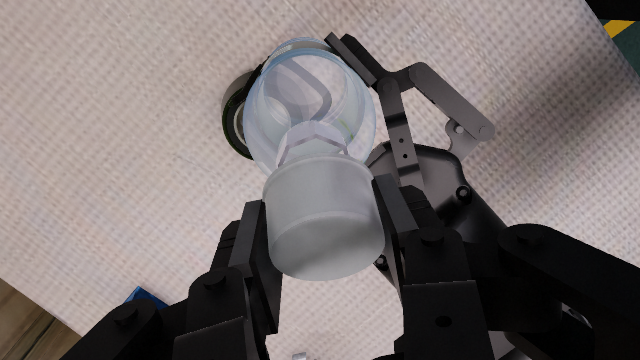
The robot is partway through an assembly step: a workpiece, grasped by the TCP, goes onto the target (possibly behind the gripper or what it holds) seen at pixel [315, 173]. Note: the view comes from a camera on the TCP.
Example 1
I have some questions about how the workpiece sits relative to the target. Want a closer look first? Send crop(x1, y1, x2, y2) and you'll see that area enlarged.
crop(210, 100, 400, 290)
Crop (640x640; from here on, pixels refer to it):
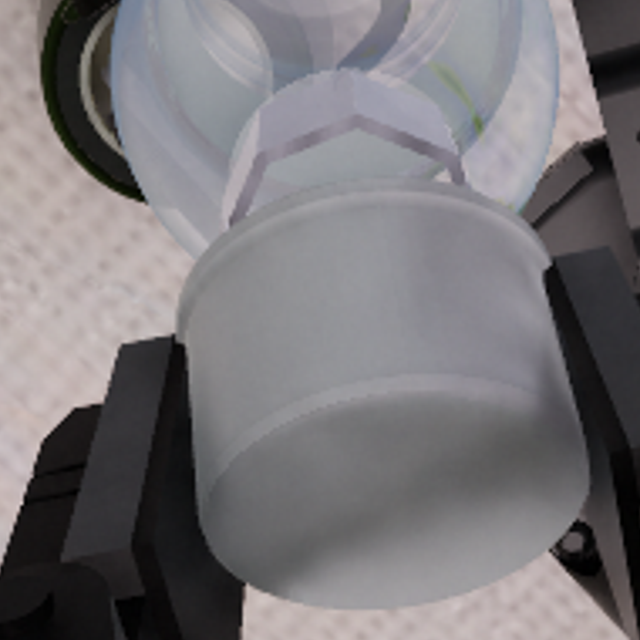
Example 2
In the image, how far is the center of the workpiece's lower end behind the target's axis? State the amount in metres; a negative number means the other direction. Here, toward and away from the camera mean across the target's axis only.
0.0005
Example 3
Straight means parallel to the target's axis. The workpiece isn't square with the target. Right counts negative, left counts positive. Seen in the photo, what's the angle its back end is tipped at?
-2°
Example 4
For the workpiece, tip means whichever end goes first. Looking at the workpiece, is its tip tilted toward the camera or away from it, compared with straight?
toward
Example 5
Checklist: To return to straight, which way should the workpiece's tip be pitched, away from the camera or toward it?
The tip should be pitched 27° away from the camera.
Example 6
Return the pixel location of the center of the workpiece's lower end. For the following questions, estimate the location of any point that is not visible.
(367, 311)
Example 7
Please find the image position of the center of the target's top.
(356, 248)
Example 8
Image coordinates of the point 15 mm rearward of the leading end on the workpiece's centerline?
(388, 446)
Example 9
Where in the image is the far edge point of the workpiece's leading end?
(377, 424)
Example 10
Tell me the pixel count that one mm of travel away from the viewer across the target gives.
9.5
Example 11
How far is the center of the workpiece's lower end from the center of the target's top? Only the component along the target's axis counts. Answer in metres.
0.0152 m
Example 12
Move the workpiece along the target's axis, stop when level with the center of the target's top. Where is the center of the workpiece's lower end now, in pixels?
(360, 252)
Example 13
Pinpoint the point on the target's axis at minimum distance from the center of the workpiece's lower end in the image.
(362, 306)
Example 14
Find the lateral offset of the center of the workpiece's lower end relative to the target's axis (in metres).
0.0006
